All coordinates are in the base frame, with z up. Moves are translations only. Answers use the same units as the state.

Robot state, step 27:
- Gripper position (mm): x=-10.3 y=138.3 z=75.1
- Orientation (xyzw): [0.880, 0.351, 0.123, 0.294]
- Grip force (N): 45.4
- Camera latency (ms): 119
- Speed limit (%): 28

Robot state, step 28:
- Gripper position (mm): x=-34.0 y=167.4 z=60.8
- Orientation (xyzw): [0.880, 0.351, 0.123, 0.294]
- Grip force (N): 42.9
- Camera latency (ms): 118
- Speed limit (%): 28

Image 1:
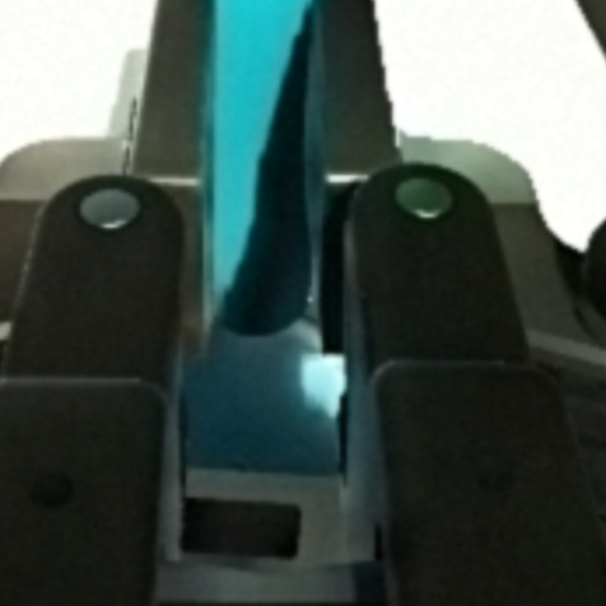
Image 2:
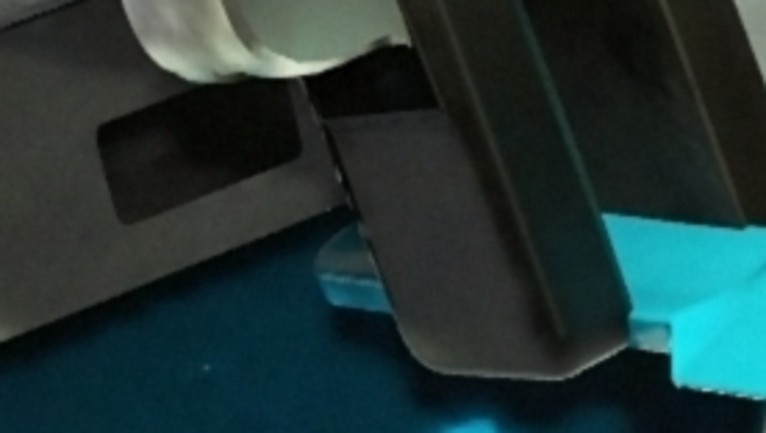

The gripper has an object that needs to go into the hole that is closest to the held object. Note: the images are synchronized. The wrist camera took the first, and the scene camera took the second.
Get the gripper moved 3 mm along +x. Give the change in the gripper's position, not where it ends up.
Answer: x=3.0 y=0.0 z=0.0
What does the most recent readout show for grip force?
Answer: 42.9 N
